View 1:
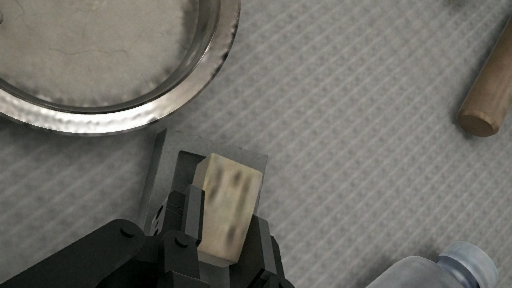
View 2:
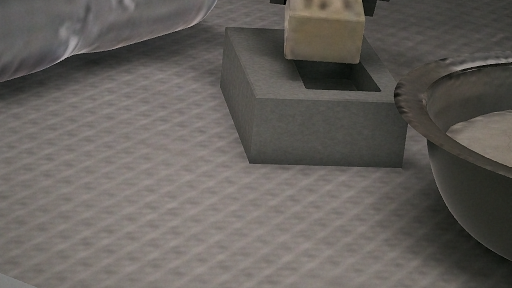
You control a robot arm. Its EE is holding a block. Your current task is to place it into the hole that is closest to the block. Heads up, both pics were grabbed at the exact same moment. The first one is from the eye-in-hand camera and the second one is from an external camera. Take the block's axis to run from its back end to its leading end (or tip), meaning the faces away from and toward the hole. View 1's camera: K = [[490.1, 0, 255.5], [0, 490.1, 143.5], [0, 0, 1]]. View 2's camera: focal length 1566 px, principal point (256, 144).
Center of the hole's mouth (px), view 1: (196, 200)
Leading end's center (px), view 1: (211, 215)
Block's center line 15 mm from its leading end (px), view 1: (224, 208)
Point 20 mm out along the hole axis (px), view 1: (208, 201)
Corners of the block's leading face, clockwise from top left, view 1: (197, 163), (246, 182), (226, 269), (171, 252)
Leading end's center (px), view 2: (318, 30)
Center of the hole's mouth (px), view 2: (331, 69)
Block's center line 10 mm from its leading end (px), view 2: (322, 5)
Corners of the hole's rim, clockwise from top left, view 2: (284, 48), (355, 51), (382, 92), (306, 89)
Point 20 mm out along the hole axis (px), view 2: (338, 15)
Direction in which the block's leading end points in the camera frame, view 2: [-0.09, 0.82, 0.57]
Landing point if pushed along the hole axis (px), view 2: (315, 64)
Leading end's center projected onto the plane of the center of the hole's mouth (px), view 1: (203, 214)

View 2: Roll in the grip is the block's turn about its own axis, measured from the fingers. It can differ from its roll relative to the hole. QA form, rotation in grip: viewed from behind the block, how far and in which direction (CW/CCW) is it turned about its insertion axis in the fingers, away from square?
6° CCW

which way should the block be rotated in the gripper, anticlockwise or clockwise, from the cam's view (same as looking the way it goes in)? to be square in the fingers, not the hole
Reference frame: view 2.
clockwise

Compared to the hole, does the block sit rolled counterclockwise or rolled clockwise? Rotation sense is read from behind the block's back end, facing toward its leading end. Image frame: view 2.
Clockwise

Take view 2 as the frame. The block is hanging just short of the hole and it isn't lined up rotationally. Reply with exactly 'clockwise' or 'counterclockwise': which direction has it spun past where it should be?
clockwise

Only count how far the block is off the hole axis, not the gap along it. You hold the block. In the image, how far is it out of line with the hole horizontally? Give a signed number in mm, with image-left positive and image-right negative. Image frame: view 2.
+6.1 mm

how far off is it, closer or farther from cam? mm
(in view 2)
farther, 4.1 mm

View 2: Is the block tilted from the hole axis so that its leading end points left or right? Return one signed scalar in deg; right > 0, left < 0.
-1

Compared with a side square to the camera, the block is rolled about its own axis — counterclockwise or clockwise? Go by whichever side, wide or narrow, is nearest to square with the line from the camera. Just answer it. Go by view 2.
Counterclockwise

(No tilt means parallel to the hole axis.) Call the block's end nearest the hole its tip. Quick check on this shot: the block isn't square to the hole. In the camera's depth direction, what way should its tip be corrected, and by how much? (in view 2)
Toward the camera, 13°

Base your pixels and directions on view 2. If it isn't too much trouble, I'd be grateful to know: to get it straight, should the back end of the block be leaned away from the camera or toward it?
Away

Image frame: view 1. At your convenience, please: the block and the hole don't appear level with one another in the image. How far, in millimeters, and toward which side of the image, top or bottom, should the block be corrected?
Toward the top, 6.1 mm
